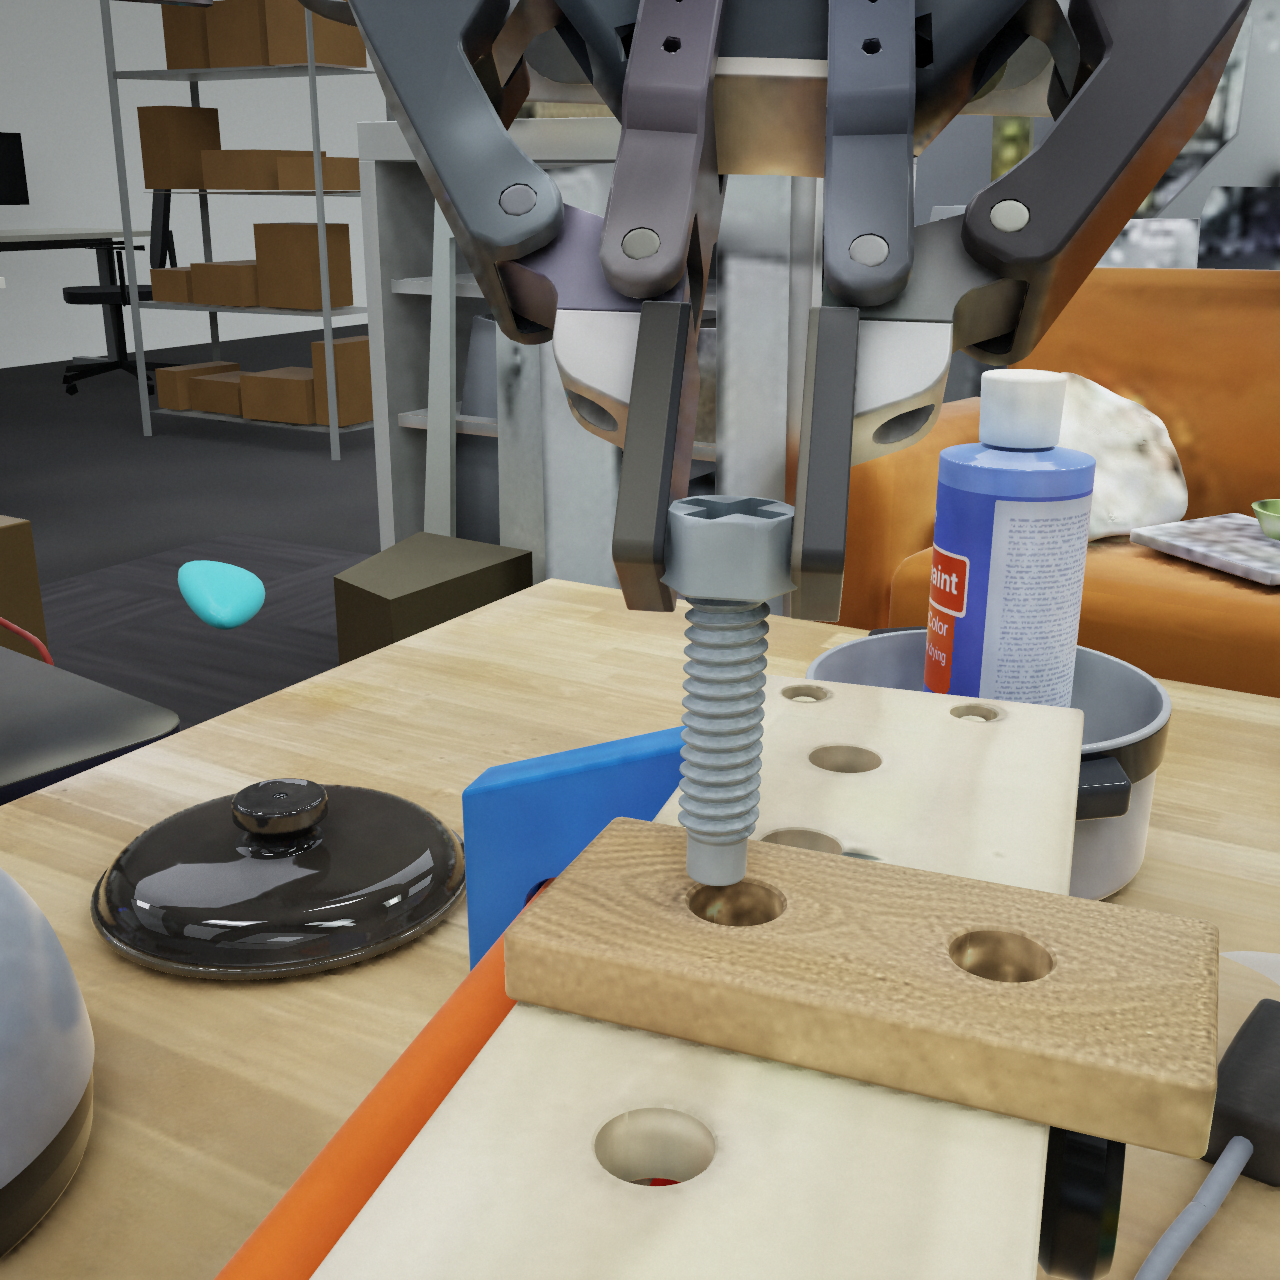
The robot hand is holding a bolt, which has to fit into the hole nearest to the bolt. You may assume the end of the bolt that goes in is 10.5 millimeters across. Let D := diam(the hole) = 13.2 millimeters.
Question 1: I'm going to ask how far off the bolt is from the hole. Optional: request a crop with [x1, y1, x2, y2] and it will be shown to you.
[550, 630, 930, 1010]
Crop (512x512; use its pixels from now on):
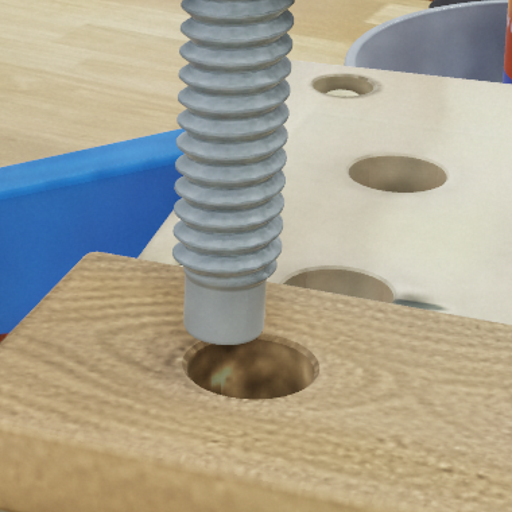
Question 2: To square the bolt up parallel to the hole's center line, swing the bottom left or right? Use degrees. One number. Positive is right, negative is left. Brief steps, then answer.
Bottom at [223, 329]
30 mm back along its center line: [235, 55]
If it were straight, that would be at [229, 57]
The difference has a component of 5.8 px right
At about 10.09 px/mm, that's 5.8 / 10.09 = 0.6 mm
Its back end leans asin(0.6 / 30) = 1° that way, so its bottom points left
=> +1
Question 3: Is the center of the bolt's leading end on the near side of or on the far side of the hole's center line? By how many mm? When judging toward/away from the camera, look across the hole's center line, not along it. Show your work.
Bottom at [223, 329], hole at [250, 365]
Gap along the axis ≈ 3.1 mm
Pushed straight in, it lands at [222, 355]
Its miss has a component of 8.3 px to the far side
Scale that way ≈ 4.65 px/mm
Offset = 8.3 / 4.65 = 1.8 mm
=> Far side, 1.8 mm
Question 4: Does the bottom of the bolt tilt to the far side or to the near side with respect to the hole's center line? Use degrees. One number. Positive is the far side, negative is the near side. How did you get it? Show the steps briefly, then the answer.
If it were straight, the bolt would be seen about 62° from end-on
It's seen about 64° from end-on
Its back end leans 64 - 62 = 2° to the far side, so its bottom points to the near side
=> -2
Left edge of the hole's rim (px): [186, 362]
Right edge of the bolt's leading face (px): [264, 331]
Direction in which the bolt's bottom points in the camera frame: [-0.02, 0.96, 0.29]
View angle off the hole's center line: 61°
